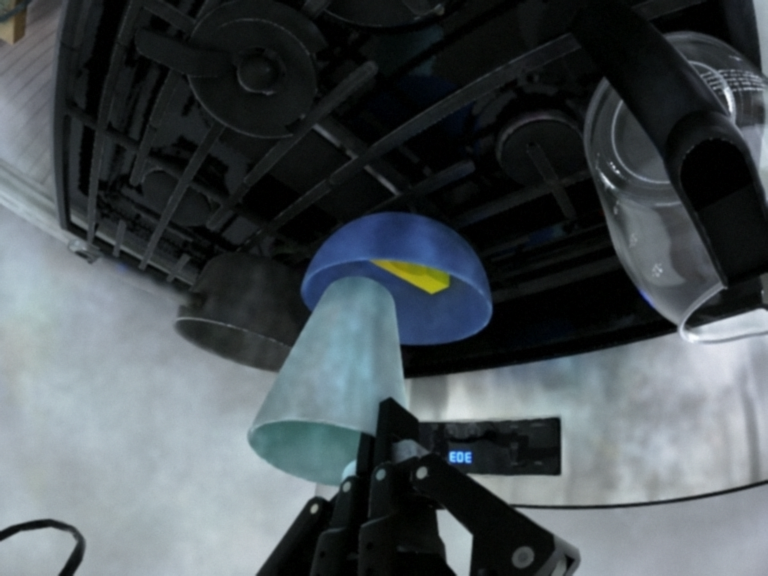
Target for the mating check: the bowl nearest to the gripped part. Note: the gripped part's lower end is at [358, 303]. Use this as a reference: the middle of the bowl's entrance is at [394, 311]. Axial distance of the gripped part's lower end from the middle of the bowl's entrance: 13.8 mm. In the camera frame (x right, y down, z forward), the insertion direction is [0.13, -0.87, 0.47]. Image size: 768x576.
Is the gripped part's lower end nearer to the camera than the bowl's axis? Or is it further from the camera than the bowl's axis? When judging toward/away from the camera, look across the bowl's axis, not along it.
Nearer
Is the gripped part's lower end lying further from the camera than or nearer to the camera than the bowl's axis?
Nearer
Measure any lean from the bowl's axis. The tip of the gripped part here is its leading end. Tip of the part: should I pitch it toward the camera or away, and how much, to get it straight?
Toward, 24°
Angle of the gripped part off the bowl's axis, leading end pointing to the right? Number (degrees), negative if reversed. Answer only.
-1
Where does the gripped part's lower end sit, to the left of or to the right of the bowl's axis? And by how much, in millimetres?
30.3 mm left
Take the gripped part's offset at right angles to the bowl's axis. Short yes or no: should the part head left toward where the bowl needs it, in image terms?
No
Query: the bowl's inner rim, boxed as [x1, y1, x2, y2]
[303, 260, 489, 343]
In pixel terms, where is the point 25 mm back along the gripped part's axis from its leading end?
[354, 326]
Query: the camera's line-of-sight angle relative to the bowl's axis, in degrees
66
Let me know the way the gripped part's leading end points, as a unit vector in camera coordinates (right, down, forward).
[0.08, -0.61, 0.79]
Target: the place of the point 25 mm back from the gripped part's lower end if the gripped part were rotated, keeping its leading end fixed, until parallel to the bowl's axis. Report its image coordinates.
[353, 334]
